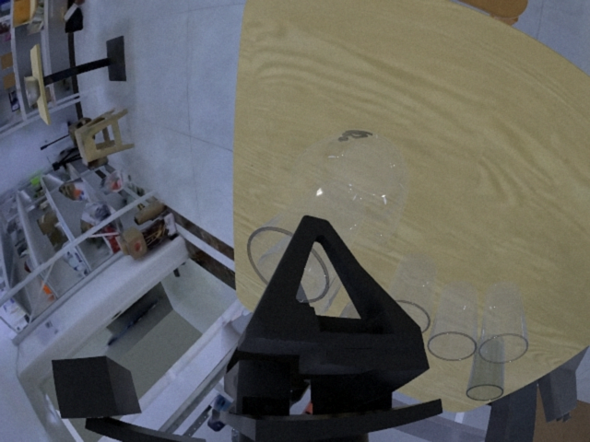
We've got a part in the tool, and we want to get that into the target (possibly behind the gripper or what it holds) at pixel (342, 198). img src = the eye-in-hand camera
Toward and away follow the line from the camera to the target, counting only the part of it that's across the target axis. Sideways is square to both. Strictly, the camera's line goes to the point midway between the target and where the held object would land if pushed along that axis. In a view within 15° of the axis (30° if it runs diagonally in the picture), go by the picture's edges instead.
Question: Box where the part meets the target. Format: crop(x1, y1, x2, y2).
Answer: crop(230, 100, 460, 330)
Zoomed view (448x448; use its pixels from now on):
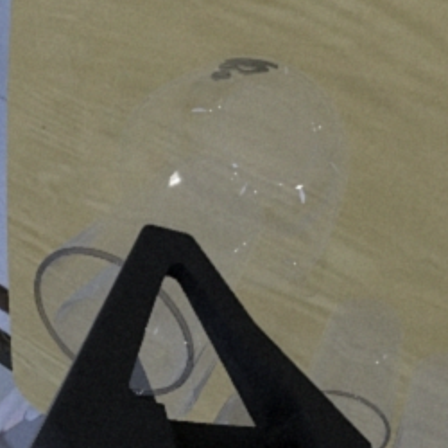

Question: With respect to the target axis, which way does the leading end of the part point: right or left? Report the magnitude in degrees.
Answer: 0°

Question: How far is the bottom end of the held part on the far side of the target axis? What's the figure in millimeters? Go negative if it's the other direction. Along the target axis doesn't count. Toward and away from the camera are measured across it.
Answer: 6.9

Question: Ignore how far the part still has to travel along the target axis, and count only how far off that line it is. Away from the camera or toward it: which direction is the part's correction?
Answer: Toward the camera.

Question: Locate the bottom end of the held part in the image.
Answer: (209, 206)

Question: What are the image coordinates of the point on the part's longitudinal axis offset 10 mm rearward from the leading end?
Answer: (199, 218)

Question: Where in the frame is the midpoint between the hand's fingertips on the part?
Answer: (135, 290)

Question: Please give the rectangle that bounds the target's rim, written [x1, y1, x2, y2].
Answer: [121, 80, 332, 286]

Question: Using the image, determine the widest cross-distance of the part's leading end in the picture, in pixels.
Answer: 117

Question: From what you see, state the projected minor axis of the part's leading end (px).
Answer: 95

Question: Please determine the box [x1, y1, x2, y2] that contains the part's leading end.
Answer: [157, 152, 265, 257]

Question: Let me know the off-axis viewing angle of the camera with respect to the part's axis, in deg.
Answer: 36

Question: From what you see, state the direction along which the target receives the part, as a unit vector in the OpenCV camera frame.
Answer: [0.51, -0.50, 0.70]

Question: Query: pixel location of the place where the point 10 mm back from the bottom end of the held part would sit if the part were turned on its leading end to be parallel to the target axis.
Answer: (199, 218)

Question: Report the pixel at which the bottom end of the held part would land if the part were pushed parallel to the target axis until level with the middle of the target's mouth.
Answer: (211, 204)
